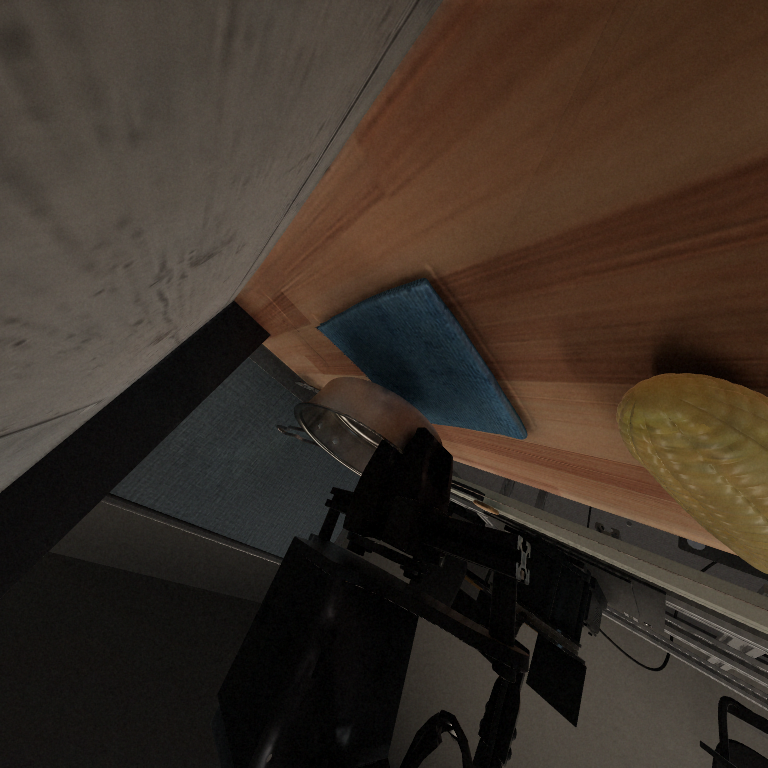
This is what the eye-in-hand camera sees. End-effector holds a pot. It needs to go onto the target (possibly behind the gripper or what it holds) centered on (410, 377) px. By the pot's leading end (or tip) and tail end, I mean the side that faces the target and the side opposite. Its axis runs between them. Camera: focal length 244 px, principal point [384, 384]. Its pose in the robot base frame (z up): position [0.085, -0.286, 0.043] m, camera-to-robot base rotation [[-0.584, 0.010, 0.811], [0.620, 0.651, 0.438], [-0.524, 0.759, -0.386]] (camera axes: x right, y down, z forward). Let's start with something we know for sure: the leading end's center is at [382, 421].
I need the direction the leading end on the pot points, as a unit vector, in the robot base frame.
[0.13, 0.08, -0.99]
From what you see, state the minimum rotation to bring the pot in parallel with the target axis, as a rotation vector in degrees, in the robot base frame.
[-5, 8, 0]
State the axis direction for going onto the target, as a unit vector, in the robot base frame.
[0.00, 0.00, -1.00]
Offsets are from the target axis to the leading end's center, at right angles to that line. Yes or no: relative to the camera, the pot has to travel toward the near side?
Yes
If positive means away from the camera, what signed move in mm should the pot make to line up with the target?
-22 mm
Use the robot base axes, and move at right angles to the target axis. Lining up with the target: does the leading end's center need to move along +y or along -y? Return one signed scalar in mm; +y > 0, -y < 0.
-12
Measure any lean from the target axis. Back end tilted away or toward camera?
toward
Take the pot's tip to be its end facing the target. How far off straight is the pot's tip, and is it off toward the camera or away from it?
9°, away from the camera
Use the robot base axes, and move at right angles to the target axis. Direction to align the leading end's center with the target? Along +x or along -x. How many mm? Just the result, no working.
-x, 19 mm
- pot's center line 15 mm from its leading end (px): [371, 439]
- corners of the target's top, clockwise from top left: [315, 327], [418, 270], [529, 440], [407, 420]
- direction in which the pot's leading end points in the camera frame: [0.49, -0.70, 0.52]
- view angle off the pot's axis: 66°
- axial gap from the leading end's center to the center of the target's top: 28 mm
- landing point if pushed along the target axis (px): [402, 389]
